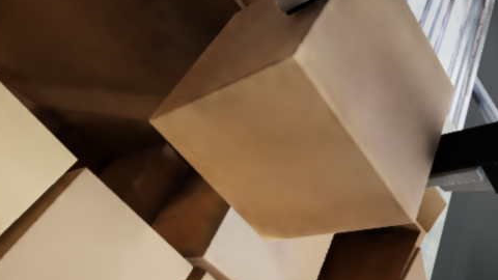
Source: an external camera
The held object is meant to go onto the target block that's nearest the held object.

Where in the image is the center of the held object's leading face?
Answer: (249, 126)
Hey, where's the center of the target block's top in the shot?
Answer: (148, 195)
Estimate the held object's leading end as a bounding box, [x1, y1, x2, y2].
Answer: [144, 13, 323, 242]
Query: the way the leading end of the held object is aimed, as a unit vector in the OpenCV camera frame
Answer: [-0.74, 0.15, 0.66]
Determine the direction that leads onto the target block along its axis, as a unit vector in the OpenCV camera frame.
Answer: [-0.73, 0.15, 0.66]
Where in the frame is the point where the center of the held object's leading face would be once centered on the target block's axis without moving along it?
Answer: (276, 169)
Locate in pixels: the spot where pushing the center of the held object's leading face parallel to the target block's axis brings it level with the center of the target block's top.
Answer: (124, 163)
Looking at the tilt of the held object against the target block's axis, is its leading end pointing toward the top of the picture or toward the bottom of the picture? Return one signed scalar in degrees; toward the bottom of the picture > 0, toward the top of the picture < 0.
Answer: 0
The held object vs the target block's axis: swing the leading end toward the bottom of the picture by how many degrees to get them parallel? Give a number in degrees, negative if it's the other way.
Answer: 0
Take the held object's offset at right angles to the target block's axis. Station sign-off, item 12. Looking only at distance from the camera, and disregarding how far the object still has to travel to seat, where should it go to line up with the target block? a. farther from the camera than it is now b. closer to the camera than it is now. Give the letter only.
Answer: a
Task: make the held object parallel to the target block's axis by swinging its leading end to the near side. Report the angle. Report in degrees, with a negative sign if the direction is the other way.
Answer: 0
